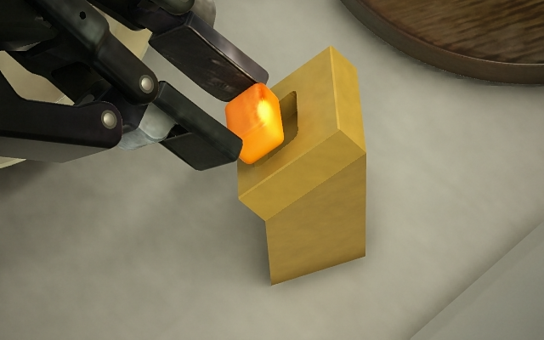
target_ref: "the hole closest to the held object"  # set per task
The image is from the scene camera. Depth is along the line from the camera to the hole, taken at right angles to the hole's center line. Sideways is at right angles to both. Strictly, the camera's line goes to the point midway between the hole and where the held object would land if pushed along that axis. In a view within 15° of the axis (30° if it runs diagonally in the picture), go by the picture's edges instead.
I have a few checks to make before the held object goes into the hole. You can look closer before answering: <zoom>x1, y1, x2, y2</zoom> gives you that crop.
<zoom>150, 50, 340, 240</zoom>
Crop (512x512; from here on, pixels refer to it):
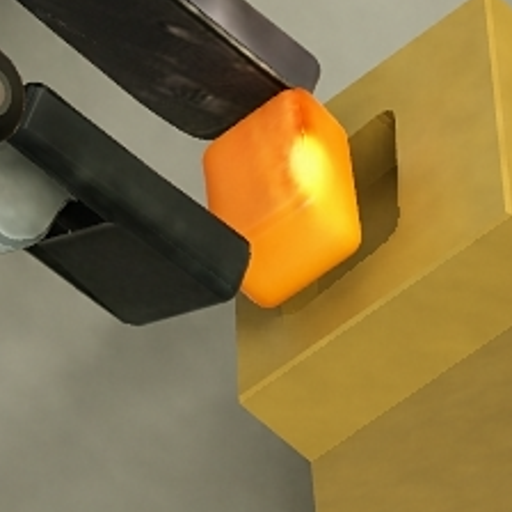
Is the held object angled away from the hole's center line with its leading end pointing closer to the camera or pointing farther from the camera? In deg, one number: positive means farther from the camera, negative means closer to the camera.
9
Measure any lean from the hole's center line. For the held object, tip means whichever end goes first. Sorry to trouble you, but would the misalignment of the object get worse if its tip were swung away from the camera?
Yes
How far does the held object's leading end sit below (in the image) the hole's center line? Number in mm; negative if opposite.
3.3
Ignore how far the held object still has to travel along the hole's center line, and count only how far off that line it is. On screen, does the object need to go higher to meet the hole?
Yes
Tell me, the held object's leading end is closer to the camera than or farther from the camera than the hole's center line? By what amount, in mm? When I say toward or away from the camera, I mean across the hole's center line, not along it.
2.4 mm closer
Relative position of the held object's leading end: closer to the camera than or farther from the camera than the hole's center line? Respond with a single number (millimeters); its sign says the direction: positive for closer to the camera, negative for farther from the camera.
2.4
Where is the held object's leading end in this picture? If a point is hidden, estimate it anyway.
(311, 224)
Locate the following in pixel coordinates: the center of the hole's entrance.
(338, 212)
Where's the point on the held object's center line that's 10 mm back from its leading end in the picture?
(264, 181)
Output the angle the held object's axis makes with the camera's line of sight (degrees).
51
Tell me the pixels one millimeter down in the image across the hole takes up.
8.1
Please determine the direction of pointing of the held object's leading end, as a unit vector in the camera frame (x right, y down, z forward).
[0.58, 0.50, 0.64]
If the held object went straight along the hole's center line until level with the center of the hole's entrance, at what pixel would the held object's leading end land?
(328, 238)
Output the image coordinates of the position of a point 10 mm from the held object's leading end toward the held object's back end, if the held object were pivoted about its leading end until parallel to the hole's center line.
(257, 177)
